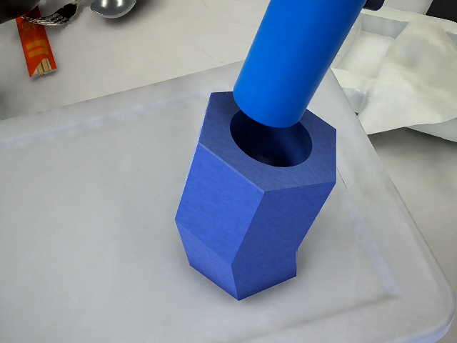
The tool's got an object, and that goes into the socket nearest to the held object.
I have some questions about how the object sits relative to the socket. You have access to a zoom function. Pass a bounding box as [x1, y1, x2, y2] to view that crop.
[130, 0, 410, 280]
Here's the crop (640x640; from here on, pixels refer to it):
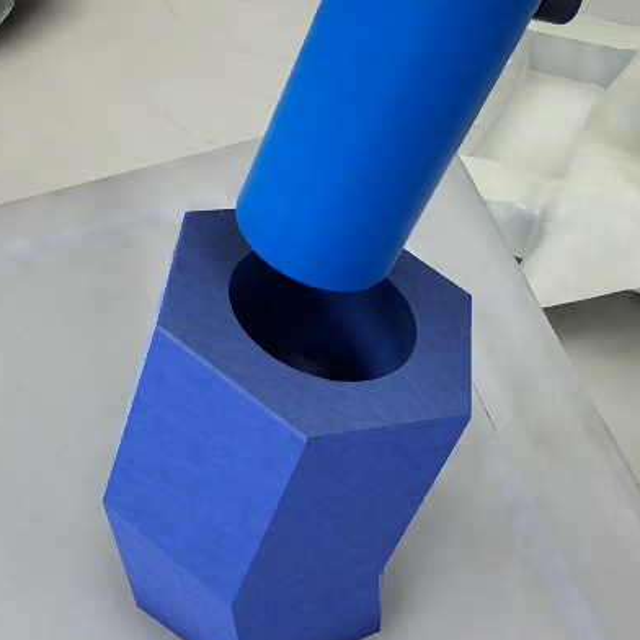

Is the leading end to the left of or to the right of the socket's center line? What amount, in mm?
left, 6.5 mm

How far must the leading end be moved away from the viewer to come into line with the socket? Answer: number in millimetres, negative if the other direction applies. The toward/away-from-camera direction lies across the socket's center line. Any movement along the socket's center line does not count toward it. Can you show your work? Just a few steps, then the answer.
Leading end at [315, 231], socket at [323, 308]
Gap along the axis ≈ 8.6 mm
Pushed straight in, it lands at [300, 267]
Its miss has a component of 29.1 px away from the viewer
Scale that way ≈ 3.61 px/mm
Offset = 29.1 / 3.61 = 8.1 mm
So: -8.1
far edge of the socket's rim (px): [345, 252]
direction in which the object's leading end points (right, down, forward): [-0.31, 0.64, 0.70]
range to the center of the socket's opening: 23.3 cm
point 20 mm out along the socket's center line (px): [360, 221]
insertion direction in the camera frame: [-0.25, 0.67, 0.70]
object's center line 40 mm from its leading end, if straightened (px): [393, 35]
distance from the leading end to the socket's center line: 10.4 mm
